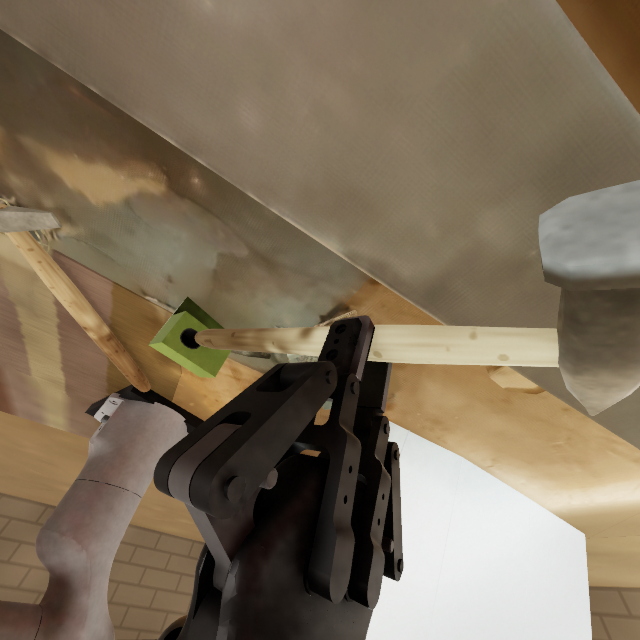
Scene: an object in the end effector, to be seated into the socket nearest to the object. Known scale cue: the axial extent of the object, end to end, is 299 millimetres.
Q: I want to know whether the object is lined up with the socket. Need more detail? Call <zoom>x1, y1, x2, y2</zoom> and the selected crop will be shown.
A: <zoom>140, 290, 250, 400</zoom>
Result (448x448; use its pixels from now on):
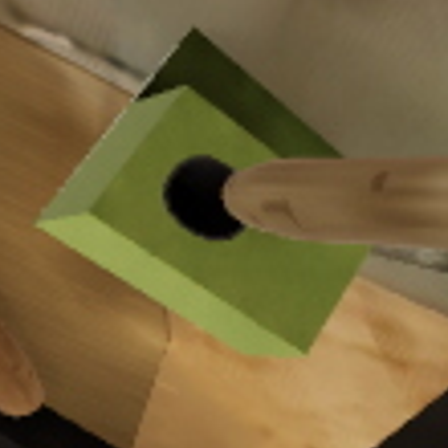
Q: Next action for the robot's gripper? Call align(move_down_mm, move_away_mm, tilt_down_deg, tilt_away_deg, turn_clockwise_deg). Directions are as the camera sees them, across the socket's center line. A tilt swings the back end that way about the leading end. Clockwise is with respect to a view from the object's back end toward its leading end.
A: align(-1.8, 6.7, -5, 0, 0)
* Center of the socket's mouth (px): (210, 198)
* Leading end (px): (252, 198)
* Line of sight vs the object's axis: 26.7°
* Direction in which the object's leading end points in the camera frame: [-0.77, 0.03, 0.64]
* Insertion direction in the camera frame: [-0.76, 0.13, 0.64]
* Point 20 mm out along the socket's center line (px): (244, 192)
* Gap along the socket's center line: 37.2 mm
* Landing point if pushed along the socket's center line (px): (187, 209)
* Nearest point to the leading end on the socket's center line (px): (276, 186)
